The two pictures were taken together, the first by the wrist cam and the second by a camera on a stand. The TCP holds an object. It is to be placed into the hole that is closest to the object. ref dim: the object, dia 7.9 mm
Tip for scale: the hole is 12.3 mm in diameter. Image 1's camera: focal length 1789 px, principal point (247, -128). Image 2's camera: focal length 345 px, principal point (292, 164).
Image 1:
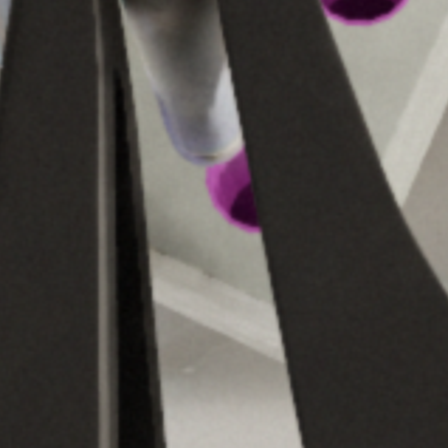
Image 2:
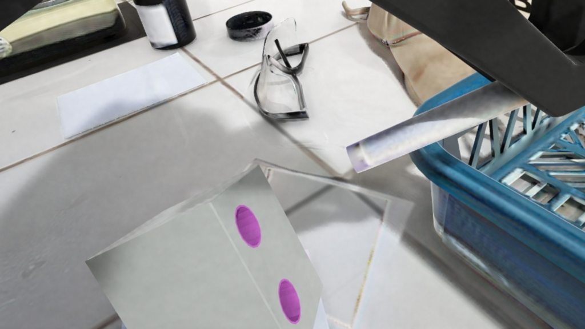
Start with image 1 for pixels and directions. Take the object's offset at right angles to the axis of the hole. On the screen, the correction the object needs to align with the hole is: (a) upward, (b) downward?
(a) upward

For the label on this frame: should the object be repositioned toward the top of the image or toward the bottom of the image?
Top

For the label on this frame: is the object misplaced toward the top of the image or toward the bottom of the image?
Bottom

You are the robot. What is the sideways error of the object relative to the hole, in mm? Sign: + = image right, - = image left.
-3.1 mm

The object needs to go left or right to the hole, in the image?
Right

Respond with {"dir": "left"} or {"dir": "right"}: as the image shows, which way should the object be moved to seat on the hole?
{"dir": "right"}
